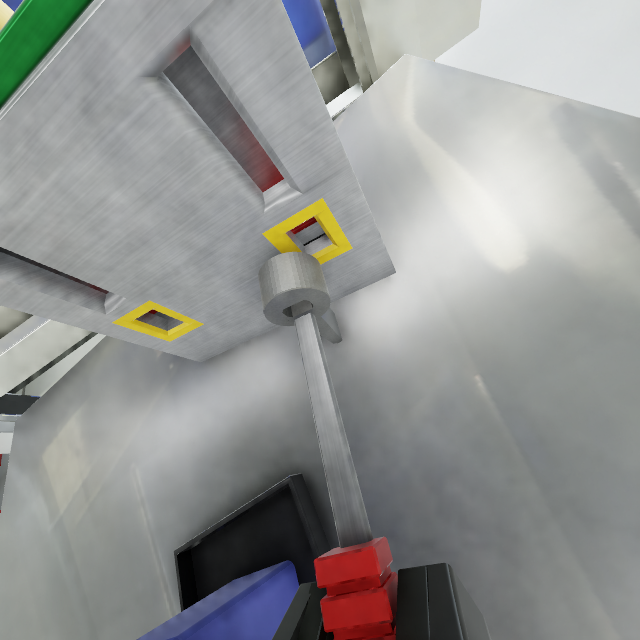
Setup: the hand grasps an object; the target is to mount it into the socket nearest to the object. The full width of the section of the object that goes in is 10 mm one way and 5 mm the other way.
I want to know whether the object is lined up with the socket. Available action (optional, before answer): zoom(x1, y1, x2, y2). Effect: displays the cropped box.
zoom(240, 280, 360, 400)
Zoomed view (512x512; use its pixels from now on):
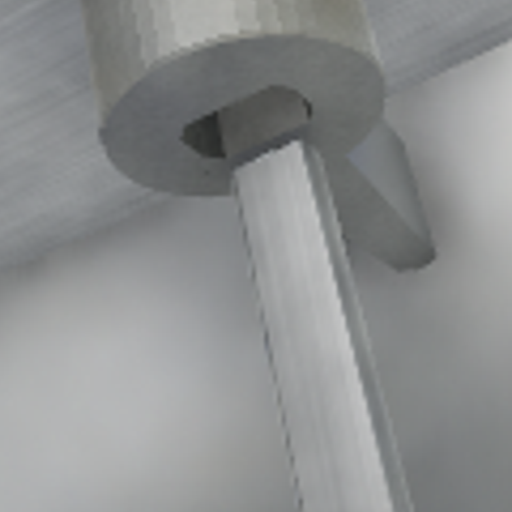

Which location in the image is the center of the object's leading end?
x=273, y=158

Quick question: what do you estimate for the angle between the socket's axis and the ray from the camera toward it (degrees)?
58.0°

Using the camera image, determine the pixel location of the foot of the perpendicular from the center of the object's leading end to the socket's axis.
x=256, y=163

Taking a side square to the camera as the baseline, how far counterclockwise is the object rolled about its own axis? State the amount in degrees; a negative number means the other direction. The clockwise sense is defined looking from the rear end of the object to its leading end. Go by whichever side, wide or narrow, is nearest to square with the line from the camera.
20.1

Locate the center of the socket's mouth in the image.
x=247, y=123

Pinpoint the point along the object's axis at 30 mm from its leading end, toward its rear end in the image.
x=330, y=402

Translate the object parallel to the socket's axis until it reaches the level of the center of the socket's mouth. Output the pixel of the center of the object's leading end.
x=264, y=118

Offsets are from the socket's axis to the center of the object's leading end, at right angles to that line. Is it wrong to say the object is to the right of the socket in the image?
No

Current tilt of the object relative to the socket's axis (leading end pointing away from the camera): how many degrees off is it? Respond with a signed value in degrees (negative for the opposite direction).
5.6

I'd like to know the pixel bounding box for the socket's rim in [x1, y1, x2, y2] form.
[181, 86, 314, 158]

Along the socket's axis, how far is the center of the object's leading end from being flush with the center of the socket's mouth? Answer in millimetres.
5.4 mm

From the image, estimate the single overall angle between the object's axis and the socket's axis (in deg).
5.6°
